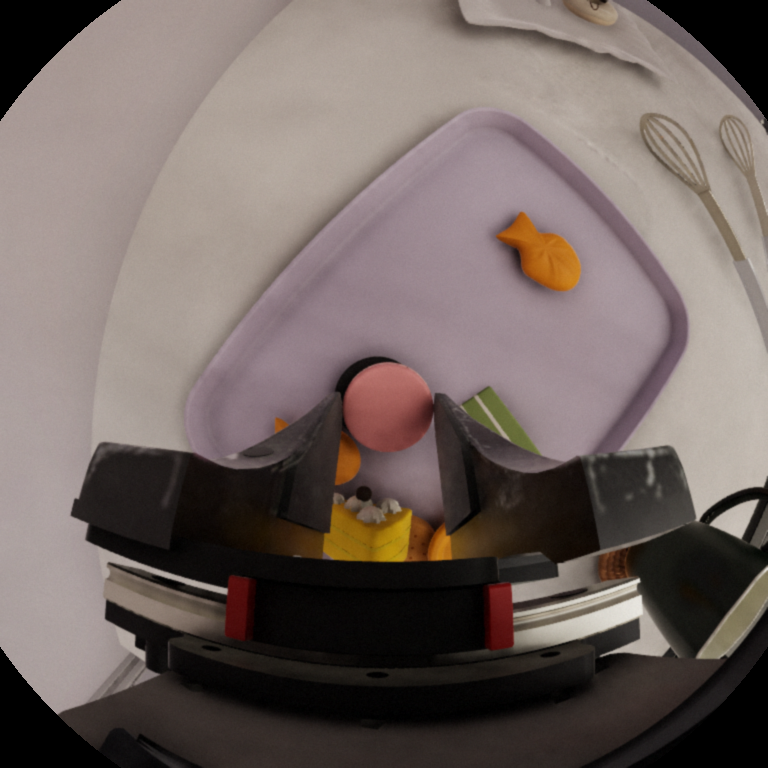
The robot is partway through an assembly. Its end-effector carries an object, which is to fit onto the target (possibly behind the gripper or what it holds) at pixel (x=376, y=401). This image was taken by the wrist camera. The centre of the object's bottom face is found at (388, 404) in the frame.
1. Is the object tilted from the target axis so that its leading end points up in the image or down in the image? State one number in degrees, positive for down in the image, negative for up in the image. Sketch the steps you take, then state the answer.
Leading end at (388, 404)
10 mm back along its center line: (387, 410)
If it were straight, that would be at (387, 408)
The difference has a component of 2.3 px down in the image
At about 2.05 px/mm, that's 2.3 / 2.05 = 1.1 mm
Its back end leans asin(1.1 / 10) = 6° that way, so its leading end points up in the image
=> -6
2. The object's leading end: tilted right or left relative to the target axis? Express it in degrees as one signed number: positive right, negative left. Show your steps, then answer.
Leading end at (388, 404)
10 mm back along its center line: (387, 410)
If it were straight, that would be at (387, 408)
The difference has a component of 0.2 px right
At about 2.08 px/mm, that's 0.2 / 2.08 = 0.1 mm
Its back end leans asin(0.1 / 10) = 1° that way, so its leading end points left
=> -1
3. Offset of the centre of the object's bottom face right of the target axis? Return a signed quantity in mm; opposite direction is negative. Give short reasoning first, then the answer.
Leading end at (388, 404), target at (376, 401)
Gap along the axis ≈ 5.2 mm
Pushed straight on, it lands at (388, 403)
Its miss has a component of 11.7 px right
Scale that way ≈ 1.89 px/mm
Offset = 11.7 / 1.89 = 6.2 mm
=> 6.2
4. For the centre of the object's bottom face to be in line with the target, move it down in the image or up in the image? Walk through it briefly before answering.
Leading end at (388, 404), target at (376, 401)
Gap along the axis ≈ 5.2 mm
Pushed straight on, it lands at (388, 403)
Its miss has a component of 2.2 px down in the image
Scale that way ≈ 1.88 px/mm
Offset = 2.2 / 1.88 = 1.2 mm
=> Up
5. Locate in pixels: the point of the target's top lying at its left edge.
(333, 400)
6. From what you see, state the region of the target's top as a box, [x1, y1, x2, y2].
[333, 356, 420, 443]
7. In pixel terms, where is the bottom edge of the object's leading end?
(388, 445)
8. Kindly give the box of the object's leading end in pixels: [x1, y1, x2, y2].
[345, 362, 431, 444]
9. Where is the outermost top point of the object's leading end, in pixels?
(388, 361)
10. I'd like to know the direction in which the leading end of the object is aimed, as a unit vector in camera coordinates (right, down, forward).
[0.03, -0.20, 0.98]
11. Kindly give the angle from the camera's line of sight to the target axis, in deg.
9 degrees
